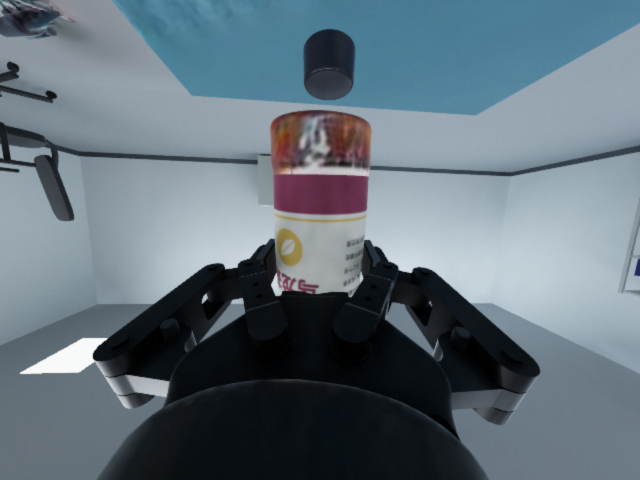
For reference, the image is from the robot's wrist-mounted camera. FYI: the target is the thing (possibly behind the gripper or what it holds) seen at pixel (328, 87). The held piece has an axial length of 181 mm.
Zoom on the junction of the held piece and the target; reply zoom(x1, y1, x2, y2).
zoom(200, 0, 500, 300)
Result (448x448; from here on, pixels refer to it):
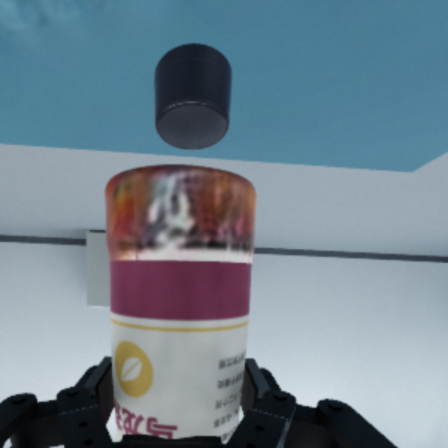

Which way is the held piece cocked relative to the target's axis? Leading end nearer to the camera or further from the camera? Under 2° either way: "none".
Nearer

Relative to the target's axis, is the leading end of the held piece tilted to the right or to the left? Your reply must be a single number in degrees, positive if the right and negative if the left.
-1

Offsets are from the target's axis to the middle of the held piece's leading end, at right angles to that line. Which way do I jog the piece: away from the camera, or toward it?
toward

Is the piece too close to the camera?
No.
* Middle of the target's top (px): x=191, y=130
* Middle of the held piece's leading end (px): x=180, y=185
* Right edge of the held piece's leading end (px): x=250, y=186
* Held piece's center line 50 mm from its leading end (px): x=178, y=304
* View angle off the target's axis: 59°
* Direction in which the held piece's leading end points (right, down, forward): [0.02, -0.96, -0.29]
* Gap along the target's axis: 20.4 mm
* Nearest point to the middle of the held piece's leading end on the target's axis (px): x=190, y=183
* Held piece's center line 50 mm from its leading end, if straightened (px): x=177, y=305
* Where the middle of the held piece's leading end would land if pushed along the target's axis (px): x=182, y=132
